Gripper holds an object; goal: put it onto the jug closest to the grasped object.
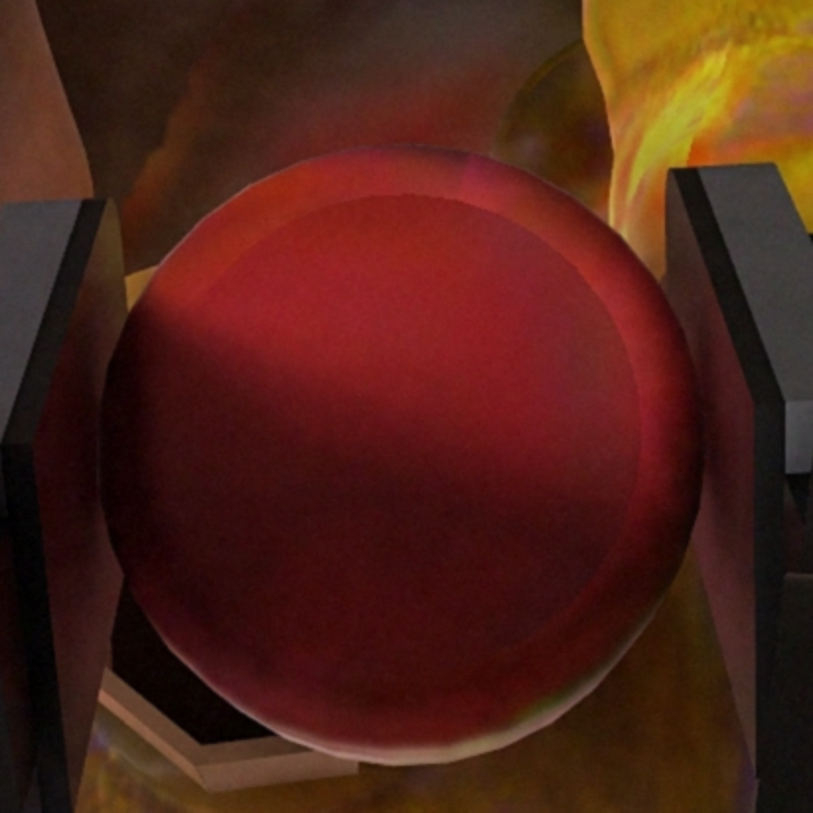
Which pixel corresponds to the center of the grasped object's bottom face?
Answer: [407, 485]

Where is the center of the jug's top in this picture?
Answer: [258, 562]

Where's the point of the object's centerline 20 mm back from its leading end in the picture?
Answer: [404, 433]

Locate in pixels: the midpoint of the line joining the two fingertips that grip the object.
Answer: [399, 357]

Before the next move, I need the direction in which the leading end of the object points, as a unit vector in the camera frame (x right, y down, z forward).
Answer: [-0.02, 0.32, 0.95]

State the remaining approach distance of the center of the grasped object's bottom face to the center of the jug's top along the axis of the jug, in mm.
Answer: Hard to tell when looking along the axis: about 8 to 28 mm. A side view would settle it.

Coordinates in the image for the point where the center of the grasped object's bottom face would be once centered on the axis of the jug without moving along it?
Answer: [240, 492]

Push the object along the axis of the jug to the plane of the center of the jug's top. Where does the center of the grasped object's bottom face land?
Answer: [405, 555]

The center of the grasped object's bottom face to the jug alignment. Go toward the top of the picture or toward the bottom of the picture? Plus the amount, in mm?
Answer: down, 0.6 mm

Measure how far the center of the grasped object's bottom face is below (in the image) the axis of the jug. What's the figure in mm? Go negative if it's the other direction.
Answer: -0.6

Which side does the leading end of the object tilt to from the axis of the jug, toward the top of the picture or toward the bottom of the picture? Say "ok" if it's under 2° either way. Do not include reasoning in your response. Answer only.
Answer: up

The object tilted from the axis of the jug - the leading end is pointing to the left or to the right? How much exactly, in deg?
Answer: right, 1°

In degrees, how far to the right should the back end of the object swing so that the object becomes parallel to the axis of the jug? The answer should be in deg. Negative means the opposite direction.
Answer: 1

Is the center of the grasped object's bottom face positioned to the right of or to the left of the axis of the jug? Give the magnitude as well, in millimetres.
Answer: right, 11.0 mm
